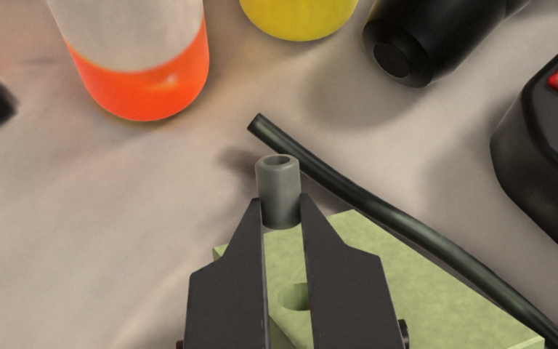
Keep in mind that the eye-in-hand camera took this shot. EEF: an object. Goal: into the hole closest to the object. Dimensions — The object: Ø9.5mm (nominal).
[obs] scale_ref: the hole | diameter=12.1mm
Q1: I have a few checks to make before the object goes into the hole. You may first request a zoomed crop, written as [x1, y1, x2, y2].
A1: [140, 109, 380, 349]
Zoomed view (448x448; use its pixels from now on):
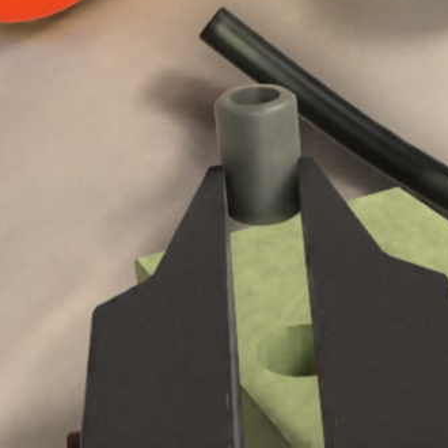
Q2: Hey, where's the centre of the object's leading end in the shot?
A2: [264, 210]
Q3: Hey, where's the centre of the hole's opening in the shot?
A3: [303, 349]
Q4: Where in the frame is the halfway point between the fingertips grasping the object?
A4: [260, 168]
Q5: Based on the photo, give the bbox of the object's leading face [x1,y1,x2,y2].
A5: [225, 194, 304, 228]
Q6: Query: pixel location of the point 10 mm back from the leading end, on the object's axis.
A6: [258, 133]
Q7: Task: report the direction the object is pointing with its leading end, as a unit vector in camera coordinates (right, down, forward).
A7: [0.08, 0.93, 0.35]
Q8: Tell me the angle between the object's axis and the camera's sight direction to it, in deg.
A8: 65.2°
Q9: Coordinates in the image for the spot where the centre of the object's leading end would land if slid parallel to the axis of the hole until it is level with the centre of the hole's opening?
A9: [276, 344]
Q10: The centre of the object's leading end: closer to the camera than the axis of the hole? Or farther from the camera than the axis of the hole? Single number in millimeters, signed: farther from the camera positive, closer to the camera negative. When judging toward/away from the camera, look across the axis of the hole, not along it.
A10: 2
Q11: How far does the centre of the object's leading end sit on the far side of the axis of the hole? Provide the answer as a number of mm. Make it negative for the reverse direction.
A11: 2
